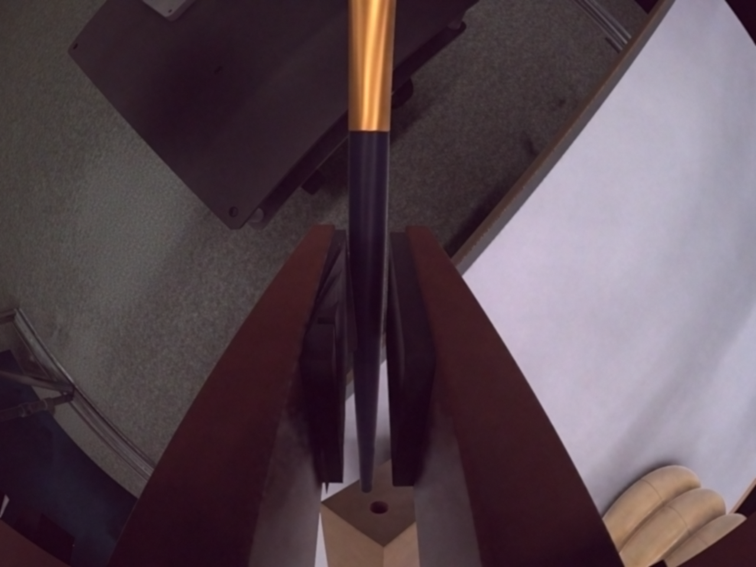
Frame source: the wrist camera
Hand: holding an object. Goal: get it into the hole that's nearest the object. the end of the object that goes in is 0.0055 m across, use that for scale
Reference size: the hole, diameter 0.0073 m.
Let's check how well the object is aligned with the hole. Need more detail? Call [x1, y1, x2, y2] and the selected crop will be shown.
[310, 430, 440, 560]
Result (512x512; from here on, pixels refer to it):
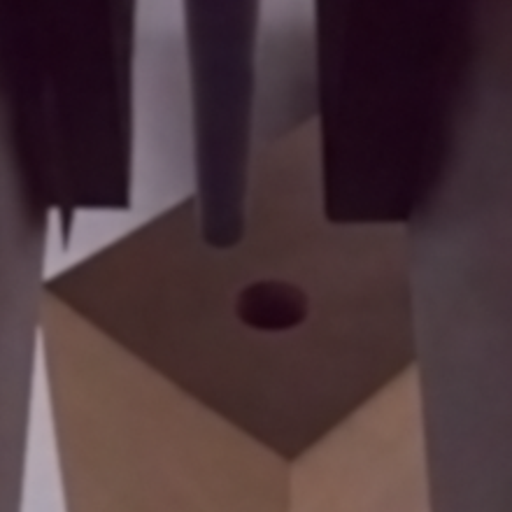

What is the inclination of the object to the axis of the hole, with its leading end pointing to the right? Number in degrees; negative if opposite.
-1

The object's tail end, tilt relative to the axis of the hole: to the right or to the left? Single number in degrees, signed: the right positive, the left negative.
+1

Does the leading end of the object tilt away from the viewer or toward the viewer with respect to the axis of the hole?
away

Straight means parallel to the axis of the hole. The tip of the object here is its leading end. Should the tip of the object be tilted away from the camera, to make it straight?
No

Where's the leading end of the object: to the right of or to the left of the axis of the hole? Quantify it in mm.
4 mm left

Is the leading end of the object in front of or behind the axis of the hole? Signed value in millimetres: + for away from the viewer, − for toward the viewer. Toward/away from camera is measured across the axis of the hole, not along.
-4

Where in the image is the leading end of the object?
[222, 237]

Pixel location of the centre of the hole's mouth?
[272, 305]

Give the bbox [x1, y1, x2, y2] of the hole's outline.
[233, 279, 311, 331]

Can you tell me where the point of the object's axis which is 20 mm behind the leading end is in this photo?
[222, 114]

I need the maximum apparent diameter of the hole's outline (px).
78

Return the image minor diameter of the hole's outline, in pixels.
52

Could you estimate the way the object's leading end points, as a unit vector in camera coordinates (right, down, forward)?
[-0.02, 0.90, 0.44]

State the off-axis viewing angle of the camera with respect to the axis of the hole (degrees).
45

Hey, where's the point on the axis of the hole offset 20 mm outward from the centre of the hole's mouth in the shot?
[273, 150]

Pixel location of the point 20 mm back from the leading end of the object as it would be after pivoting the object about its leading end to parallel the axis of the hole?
[219, 60]

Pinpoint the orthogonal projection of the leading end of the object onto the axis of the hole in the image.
[272, 212]

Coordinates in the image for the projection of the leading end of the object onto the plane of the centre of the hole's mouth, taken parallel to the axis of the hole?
[224, 330]
